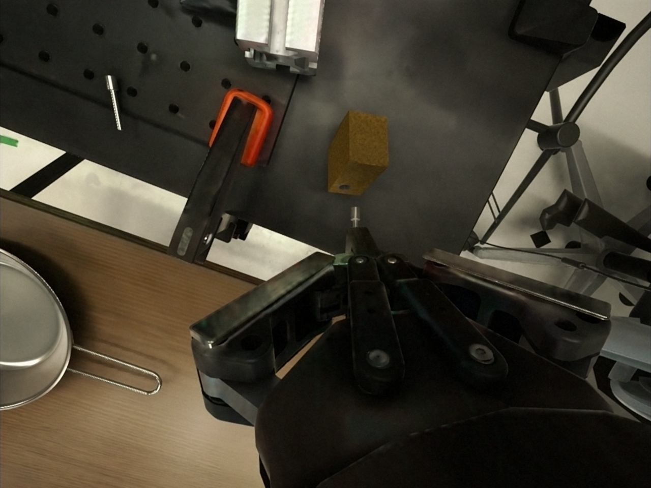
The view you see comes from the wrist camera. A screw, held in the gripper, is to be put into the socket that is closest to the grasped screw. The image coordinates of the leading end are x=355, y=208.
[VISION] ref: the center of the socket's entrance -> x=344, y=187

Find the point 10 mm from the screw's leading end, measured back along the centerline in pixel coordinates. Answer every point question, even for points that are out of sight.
x=355, y=224
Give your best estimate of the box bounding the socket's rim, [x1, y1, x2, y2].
[338, 184, 350, 189]
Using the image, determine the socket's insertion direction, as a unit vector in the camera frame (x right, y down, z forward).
[0.01, -0.97, 0.23]
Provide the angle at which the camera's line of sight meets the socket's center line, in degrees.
66°
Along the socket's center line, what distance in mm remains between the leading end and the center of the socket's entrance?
12.5 mm
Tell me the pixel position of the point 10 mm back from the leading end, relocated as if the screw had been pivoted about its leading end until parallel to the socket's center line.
x=355, y=224
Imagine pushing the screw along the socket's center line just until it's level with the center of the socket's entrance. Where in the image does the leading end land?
x=354, y=188
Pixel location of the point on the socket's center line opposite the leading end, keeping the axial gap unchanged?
x=344, y=206
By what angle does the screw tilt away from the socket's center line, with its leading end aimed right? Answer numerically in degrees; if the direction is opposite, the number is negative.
0
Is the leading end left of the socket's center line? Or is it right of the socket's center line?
right
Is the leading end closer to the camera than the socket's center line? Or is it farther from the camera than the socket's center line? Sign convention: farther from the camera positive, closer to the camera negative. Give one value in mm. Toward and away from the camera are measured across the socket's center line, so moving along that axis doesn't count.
2.3
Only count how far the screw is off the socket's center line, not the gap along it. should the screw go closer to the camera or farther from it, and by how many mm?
closer to the camera, 2.3 mm
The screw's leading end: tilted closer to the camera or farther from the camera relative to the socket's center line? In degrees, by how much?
Unclear from this view: somewhere between 9° closer and 19° farther. I'd look again from closer, or from another side.
